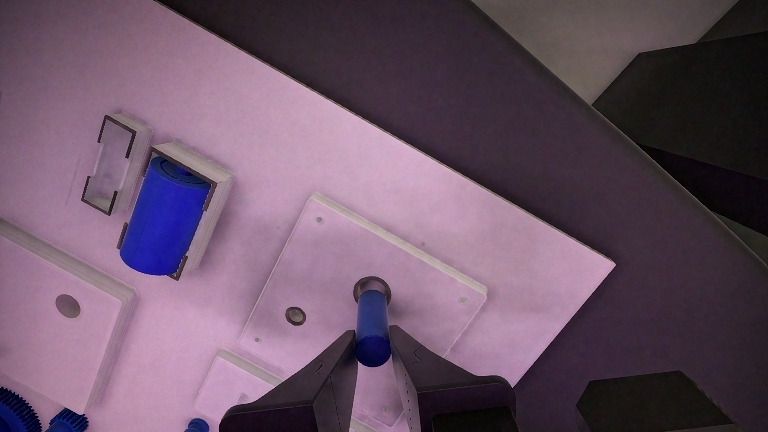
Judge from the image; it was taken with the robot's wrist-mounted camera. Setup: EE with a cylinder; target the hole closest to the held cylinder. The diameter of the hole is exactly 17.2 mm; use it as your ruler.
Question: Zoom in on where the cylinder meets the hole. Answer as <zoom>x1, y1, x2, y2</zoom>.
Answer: <zoom>300, 270, 410, 380</zoom>
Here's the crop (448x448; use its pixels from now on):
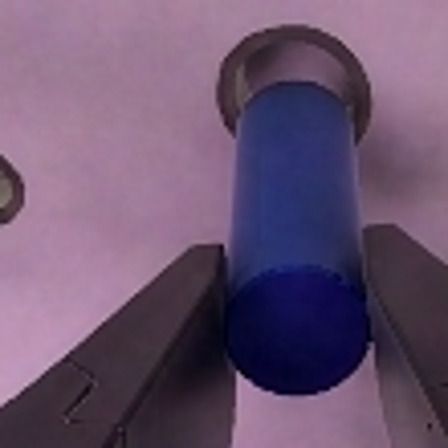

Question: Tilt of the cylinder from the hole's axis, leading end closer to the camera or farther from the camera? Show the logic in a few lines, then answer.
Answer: If it were straight, the cylinder would be seen about 31° from end-on
It's seen about 25° from end-on
Its back end leans 31 - 25 = 6° closer to the camera, so its leading end points farther from the camera
Answer: farther

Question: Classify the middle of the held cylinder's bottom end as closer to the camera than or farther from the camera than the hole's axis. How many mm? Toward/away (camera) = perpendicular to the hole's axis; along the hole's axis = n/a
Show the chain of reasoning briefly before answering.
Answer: Leading end at [294, 132], hole at [293, 96]
Gap along the axis ≈ 3.1 mm
Pushed straight in, it lands at [298, 121]
Its miss has a component of 22.1 px farther from the camera
Scale that way ≈ 6.37 px/mm
Offset = 22.1 / 6.37 = 3.5 mm
Answer: 3.5 mm farther
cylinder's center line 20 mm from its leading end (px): [296, 202]
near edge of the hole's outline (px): [311, 43]
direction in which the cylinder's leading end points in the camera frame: [-0.04, -0.23, 0.97]
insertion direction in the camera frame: [0.13, -0.30, 0.95]
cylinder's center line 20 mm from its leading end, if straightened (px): [269, 211]
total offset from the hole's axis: 3.8 mm
